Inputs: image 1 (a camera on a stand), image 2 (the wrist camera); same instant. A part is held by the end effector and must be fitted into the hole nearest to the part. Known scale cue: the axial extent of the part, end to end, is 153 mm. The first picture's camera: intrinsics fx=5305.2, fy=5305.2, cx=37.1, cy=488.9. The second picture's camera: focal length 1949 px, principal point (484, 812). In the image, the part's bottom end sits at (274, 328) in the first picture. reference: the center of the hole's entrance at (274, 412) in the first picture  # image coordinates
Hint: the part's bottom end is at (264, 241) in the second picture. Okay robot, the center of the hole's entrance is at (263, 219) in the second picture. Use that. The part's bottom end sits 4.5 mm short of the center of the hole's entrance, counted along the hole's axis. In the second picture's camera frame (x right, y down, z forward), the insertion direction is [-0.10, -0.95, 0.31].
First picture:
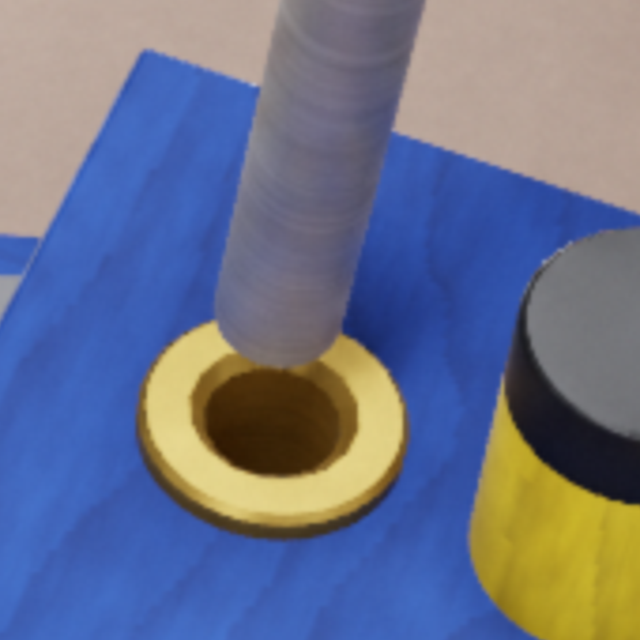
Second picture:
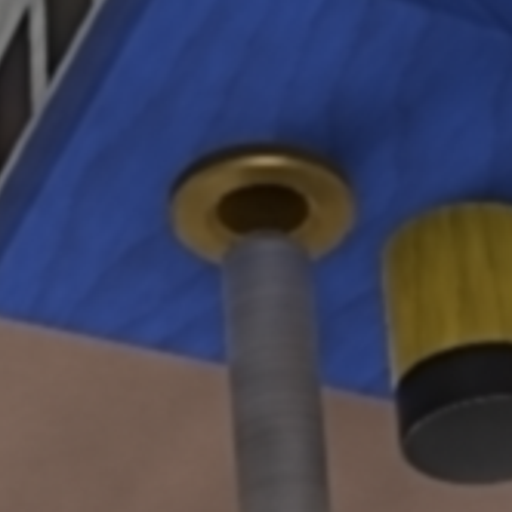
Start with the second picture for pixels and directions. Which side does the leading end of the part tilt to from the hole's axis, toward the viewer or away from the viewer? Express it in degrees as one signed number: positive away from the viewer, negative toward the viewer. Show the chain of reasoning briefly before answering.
If it were straight, the part would be seen about 55° from end-on
It's seen about 63° from end-on
Its back end leans 63 - 55 = 8° away from the viewer, so its leading end points toward the viewer
Answer: -8
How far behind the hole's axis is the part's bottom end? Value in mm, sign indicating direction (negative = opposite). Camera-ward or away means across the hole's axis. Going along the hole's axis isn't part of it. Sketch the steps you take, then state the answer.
The second picture: leading end at (264, 241), hole at (263, 219)
The first picture: leading end at (274, 328), hole at (274, 412)
Let g be the gap along the axis, d the offset away from the second picture's camera, and s the offset to the right in the second picture
s ≈ -0.1 mm
In the second picture it looks 1.9 mm out along the axis: 0.82 g + 0.58 d = 1.9
In the first picture it looks 5.1 mm out along the axis: 0.64 g - 0.74 d + 0.2 s = 5.1
Solving: g = 4.5 mm, d = -3.0 mm
Answer: -3.0
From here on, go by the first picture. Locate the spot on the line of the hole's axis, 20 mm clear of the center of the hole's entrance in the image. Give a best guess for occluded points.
(311, 199)
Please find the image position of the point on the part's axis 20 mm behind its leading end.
(317, 144)
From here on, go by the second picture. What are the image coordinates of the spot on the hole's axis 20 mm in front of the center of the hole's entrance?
(278, 411)
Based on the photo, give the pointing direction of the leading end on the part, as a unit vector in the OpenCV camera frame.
[-0.09, -0.98, 0.18]
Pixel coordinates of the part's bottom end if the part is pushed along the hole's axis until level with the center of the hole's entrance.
(261, 199)
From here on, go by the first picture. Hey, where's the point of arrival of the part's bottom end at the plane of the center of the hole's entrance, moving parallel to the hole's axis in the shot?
(266, 373)
